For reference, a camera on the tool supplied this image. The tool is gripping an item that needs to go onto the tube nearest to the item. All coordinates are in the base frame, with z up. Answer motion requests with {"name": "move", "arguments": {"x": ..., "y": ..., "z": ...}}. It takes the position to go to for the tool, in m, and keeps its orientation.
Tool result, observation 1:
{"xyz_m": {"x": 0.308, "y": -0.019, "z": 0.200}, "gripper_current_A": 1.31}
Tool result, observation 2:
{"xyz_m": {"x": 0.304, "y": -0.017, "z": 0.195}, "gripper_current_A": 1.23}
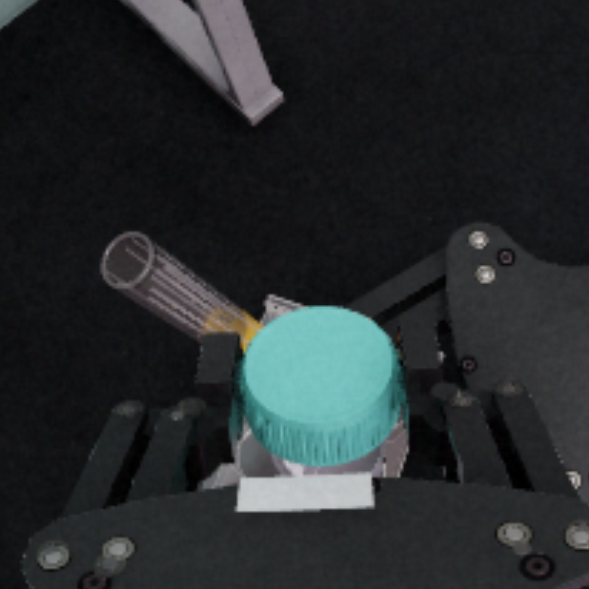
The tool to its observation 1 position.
{"name": "move", "arguments": {"x": 0.308, "y": -0.019, "z": 0.200}}
